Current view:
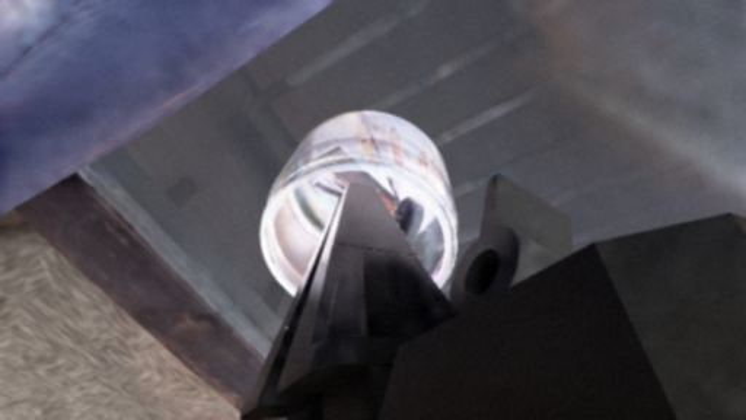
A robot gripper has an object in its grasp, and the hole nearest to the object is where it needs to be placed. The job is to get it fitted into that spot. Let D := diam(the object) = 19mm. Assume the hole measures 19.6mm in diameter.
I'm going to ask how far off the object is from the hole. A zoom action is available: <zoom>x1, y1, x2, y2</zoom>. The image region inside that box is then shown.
<zoom>250, 0, 580, 330</zoom>
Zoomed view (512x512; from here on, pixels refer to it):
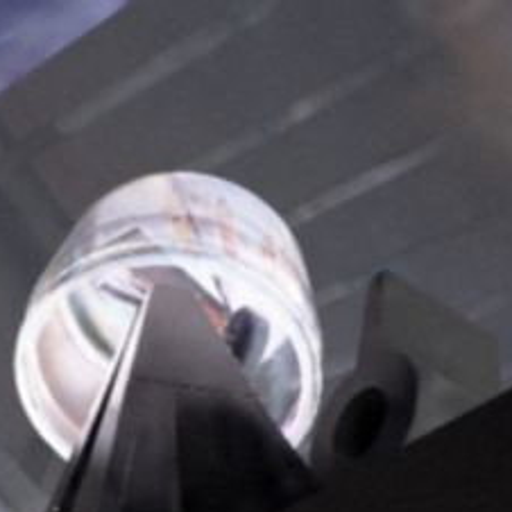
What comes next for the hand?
Swing the object's tail end 6 degrees toward the top of the picture and 5 degrees further from the camera, pivoting on its leading end. Shift the object 0.003 m toward the bottom of the picture and 0.009 m nearer to the camera. Then push it straight in.
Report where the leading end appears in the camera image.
[249, 348]
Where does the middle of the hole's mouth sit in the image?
[358, 423]
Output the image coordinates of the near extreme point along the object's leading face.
[263, 355]
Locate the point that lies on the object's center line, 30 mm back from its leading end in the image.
[137, 301]
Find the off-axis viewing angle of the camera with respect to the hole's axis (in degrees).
60 degrees
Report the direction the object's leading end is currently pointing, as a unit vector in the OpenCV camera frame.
[0.88, 0.37, 0.29]
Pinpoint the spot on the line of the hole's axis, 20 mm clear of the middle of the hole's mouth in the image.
[289, 386]
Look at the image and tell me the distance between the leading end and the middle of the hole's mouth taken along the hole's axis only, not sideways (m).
0.030 m
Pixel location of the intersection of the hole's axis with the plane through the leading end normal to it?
[253, 366]
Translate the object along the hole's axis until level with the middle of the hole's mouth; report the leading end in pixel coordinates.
[348, 403]
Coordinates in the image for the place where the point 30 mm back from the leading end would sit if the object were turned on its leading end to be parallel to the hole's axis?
[141, 288]
